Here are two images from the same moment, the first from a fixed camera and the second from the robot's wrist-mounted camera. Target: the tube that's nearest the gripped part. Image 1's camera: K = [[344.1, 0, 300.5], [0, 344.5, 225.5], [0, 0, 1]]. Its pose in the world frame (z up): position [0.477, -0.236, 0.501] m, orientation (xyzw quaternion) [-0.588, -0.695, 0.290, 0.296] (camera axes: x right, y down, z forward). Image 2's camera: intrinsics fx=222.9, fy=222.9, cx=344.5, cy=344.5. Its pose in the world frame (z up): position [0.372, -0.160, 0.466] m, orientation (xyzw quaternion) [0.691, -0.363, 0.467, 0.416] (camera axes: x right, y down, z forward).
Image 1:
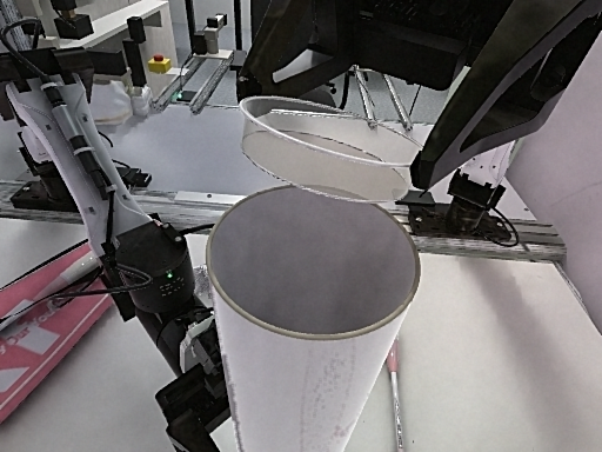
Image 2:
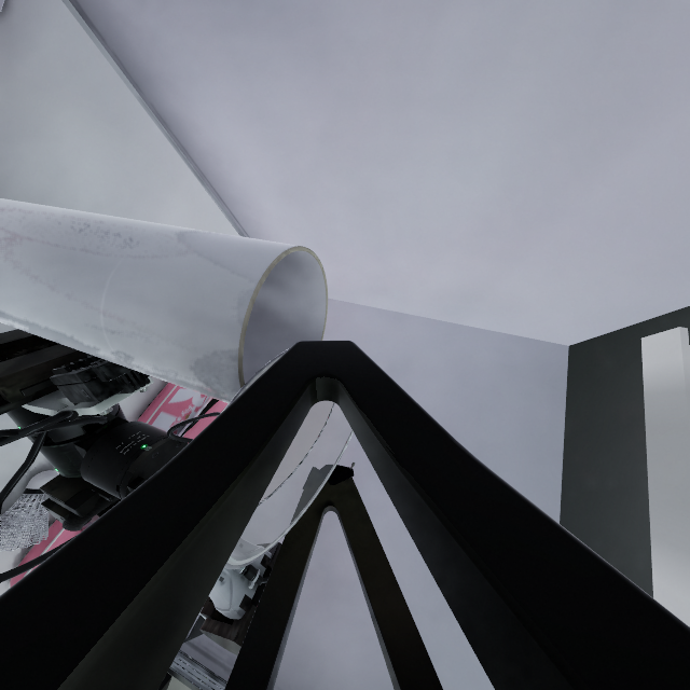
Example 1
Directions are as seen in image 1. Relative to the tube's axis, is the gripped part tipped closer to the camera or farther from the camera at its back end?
farther
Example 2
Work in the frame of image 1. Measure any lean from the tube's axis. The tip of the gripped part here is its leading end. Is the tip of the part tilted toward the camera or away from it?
toward
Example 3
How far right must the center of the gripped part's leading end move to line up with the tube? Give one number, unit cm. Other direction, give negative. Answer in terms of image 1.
0.0
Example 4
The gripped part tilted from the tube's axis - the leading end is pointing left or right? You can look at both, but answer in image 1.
left
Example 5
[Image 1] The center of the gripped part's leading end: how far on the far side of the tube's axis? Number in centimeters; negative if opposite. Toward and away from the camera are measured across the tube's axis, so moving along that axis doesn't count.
3.2
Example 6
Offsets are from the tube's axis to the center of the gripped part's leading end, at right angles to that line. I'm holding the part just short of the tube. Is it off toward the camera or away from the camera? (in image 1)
It's off away from the camera.
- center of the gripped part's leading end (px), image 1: x=325, y=161
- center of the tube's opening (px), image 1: x=314, y=244
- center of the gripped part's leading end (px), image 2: x=289, y=424
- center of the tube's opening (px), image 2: x=297, y=334
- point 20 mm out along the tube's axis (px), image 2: x=344, y=346
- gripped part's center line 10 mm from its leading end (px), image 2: x=311, y=440
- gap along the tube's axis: 1.0 cm
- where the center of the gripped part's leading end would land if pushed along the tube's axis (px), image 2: x=263, y=415
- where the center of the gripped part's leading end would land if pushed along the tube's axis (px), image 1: x=322, y=185
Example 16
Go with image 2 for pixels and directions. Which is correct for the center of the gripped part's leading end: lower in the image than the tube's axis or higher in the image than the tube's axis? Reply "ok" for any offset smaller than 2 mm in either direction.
lower
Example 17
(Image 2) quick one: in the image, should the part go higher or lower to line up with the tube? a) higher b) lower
a
